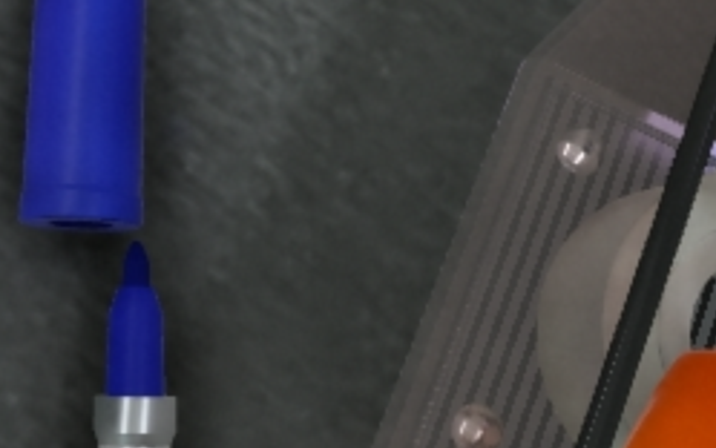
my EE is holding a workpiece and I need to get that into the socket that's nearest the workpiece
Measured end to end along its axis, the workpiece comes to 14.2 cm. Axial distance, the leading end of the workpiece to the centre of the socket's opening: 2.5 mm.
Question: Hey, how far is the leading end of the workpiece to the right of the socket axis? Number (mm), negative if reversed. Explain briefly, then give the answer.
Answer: Leading end at [136, 241], socket at [80, 224]
Gap along the axis ≈ 2.5 mm
Pushed straight in, it lands at [137, 225]
Its miss has a component of 56.2 px right
Scale that way ≈ 6.51 px/mm
Offset = 56.2 / 6.51 = 8.6 mm
Final answer: 8.6
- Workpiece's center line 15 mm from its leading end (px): [135, 341]
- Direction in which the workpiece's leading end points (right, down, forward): [0.02, -0.98, 0.19]
